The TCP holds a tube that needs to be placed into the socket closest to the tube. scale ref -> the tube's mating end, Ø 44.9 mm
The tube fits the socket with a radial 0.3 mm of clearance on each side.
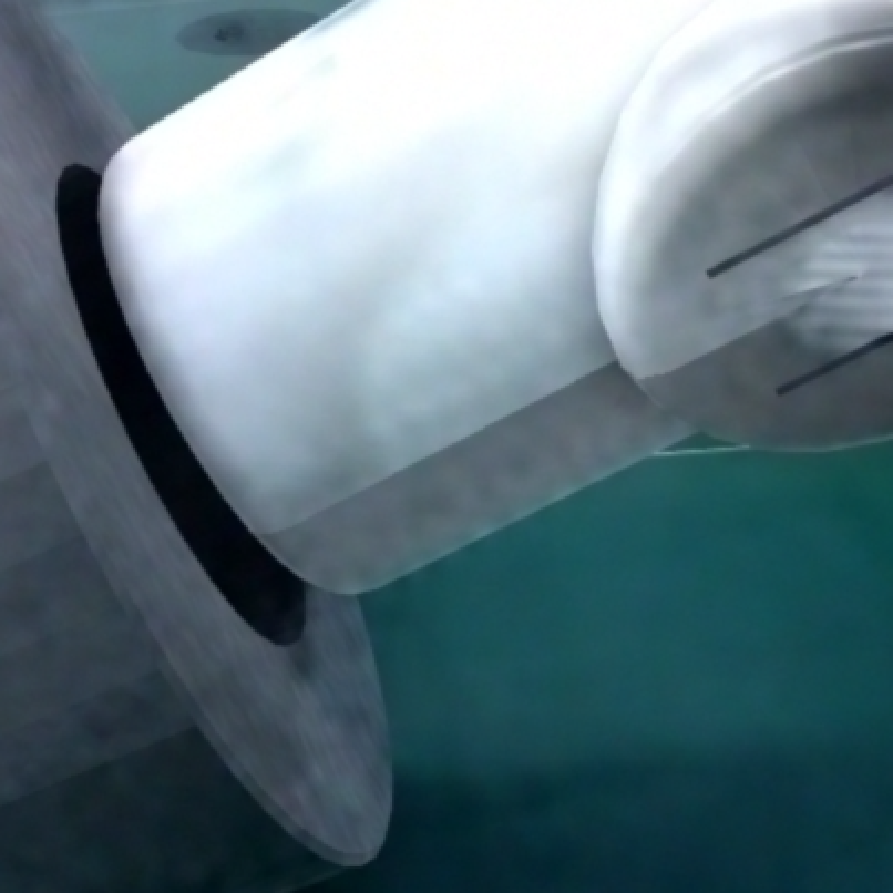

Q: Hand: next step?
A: Tilt the tube's back end 4 degrees down in the image and 4 degrees away from the camera, pivoting on its leading end. Move the tube 5.8 mm toward the camera. Then push it straight in.
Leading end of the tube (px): (225, 380)
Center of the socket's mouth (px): (188, 402)
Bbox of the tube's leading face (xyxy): [87, 168, 350, 599]
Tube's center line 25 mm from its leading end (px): (476, 241)
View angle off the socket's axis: 77 degrees
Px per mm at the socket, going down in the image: 11.5
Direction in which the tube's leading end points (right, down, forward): [-0.81, 0.44, 0.38]
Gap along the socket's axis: 2.6 mm
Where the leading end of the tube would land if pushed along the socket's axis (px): (199, 392)
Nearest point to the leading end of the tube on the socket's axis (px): (214, 390)
